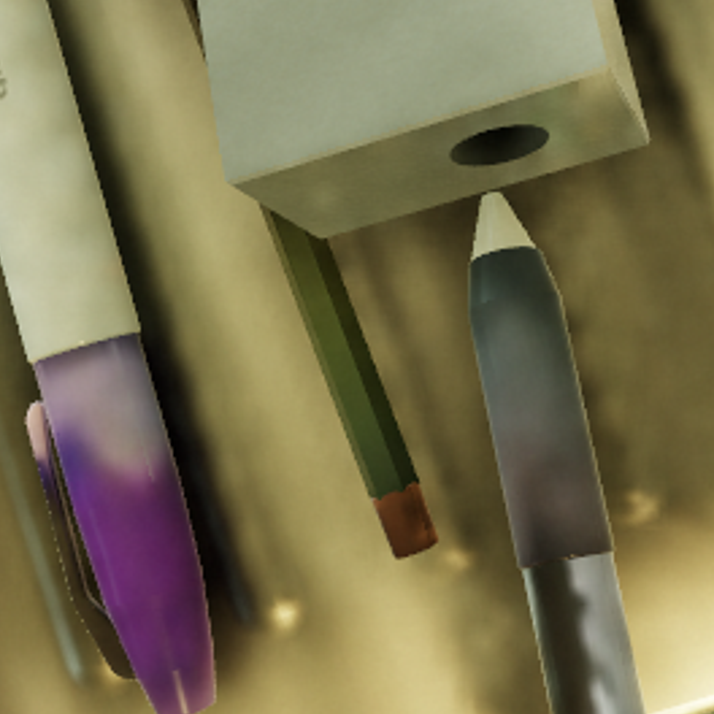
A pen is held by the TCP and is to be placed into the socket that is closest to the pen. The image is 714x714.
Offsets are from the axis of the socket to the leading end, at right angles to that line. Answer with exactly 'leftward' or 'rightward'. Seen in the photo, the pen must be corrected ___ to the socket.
rightward
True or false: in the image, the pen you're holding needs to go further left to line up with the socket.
False
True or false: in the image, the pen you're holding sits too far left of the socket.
True
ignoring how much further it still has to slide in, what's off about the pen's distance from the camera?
it's too far
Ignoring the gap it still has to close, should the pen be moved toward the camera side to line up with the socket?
Yes
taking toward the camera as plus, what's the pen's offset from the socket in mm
-5 mm
